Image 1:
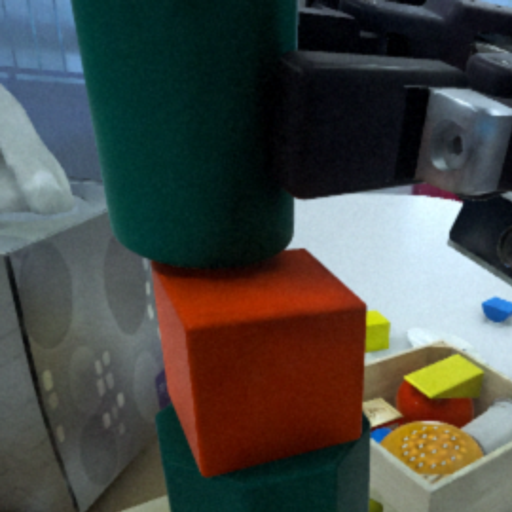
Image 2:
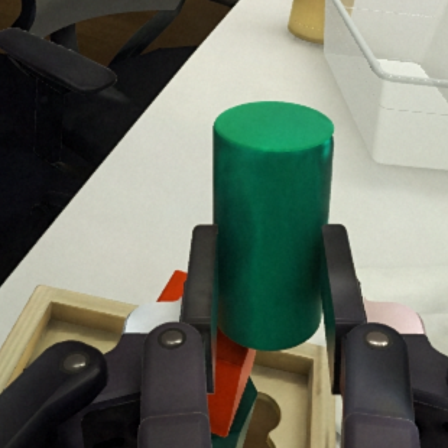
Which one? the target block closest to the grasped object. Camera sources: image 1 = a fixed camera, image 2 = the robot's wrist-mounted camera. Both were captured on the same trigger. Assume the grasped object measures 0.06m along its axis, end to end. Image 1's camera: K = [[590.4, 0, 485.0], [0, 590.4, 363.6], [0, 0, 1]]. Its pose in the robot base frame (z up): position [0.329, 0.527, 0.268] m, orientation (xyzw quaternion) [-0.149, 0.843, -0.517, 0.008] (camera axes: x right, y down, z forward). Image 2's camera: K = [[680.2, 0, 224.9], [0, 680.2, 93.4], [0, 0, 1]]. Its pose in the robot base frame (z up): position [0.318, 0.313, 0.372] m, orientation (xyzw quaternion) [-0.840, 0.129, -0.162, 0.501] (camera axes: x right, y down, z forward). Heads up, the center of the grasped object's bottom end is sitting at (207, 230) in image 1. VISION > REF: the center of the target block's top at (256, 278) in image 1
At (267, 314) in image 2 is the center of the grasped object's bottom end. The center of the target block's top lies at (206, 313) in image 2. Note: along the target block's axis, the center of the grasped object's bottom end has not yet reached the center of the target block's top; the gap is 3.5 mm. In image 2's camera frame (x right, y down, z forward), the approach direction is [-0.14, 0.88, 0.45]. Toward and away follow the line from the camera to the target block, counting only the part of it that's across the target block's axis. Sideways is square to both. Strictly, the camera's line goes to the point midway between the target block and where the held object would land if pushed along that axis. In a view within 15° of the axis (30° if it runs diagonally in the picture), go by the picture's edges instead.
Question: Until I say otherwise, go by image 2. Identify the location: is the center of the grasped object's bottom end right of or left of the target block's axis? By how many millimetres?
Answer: right, 17.0 mm
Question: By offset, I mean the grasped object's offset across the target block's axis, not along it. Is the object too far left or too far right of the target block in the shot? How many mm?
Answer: Right, 17.0 mm
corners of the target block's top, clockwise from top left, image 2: (175, 266), (268, 297), (242, 368), (138, 331)
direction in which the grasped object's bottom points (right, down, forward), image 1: [-0.20, 0.79, 0.58]
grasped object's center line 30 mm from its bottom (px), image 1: (194, 55)
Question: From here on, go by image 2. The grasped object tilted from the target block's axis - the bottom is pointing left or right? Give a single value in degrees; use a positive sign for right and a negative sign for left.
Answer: +9
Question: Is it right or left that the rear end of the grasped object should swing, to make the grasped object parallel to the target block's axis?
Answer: right
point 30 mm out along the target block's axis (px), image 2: (221, 230)
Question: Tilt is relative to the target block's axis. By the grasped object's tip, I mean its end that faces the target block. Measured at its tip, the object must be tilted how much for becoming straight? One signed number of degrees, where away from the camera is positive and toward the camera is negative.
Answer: +3°
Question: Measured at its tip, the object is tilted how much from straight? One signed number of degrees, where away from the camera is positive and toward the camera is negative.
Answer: -3°
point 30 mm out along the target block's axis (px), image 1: (248, 90)
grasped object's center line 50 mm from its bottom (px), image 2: (272, 158)
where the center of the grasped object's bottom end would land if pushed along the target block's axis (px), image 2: (265, 323)
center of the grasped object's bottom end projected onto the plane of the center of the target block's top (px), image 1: (209, 249)
